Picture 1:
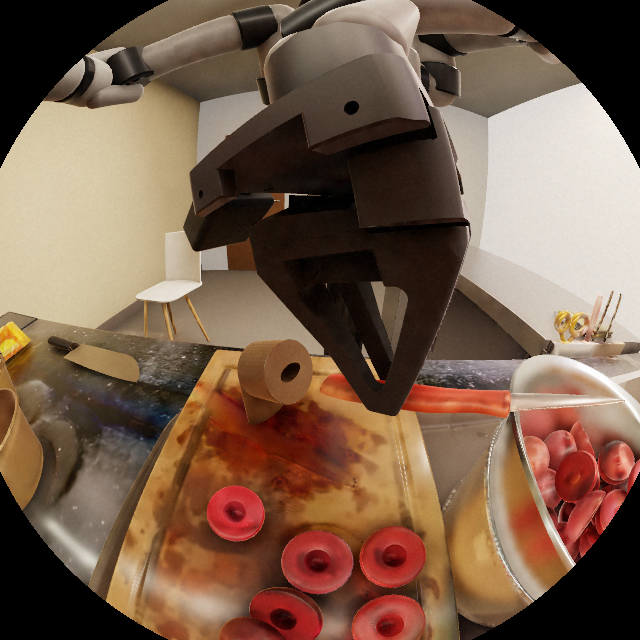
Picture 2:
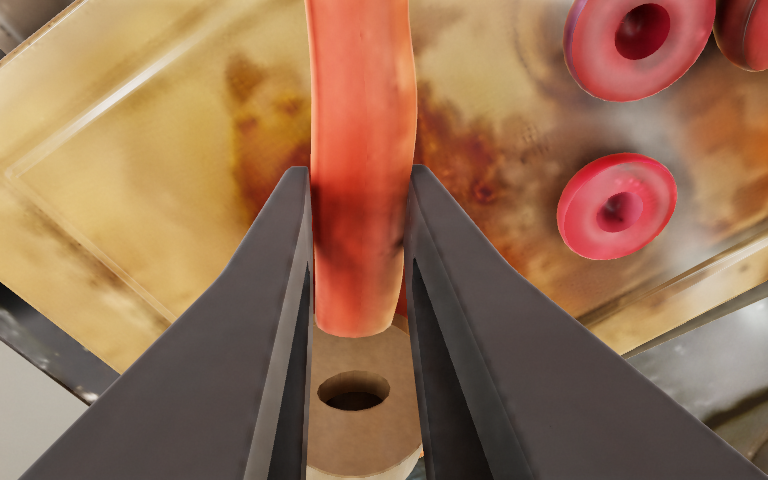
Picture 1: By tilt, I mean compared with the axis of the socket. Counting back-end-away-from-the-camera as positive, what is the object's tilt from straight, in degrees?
2 degrees

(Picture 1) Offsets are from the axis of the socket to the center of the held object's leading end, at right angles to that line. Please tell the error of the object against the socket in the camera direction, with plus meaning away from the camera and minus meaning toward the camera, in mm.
+2.6 mm

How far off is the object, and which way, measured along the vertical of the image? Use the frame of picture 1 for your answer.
4.4 mm toward the bottom

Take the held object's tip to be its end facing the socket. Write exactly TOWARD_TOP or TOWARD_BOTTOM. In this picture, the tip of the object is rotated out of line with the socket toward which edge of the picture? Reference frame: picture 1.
TOWARD_TOP
